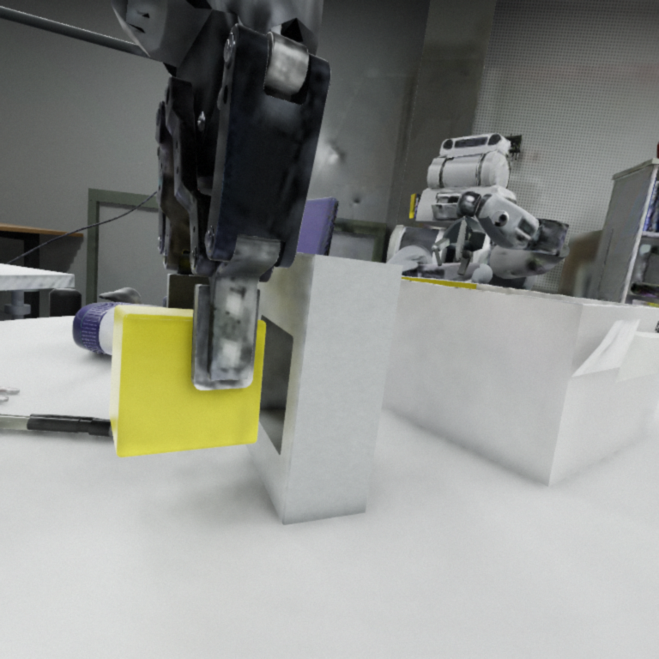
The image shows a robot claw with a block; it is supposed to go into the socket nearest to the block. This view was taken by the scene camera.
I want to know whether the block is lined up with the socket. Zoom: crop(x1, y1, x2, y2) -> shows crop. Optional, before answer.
crop(70, 270, 340, 540)
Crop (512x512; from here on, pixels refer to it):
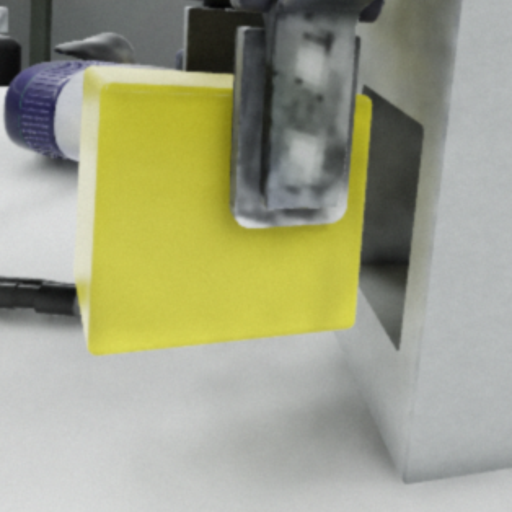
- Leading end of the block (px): (326, 191)
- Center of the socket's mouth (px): (379, 205)
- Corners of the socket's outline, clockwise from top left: (362, 83), (424, 126), (399, 354), (345, 264)
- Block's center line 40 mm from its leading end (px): (138, 193)
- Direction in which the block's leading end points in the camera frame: [0.86, 0.04, 0.51]
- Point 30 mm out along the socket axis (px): (248, 205)
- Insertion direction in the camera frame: [0.91, 0.04, 0.41]
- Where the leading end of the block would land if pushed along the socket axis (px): (380, 191)
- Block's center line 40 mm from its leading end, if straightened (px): (137, 190)
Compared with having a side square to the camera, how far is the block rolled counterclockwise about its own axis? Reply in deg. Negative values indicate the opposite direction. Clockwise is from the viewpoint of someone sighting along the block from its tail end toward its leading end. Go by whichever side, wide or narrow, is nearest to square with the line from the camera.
-12
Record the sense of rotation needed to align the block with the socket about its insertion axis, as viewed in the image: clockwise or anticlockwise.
clockwise
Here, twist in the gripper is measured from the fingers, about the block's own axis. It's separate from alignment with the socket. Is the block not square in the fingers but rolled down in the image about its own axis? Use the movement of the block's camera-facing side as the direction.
No
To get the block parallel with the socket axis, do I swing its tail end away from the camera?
Yes
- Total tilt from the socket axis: 7°
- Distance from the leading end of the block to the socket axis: 4 mm
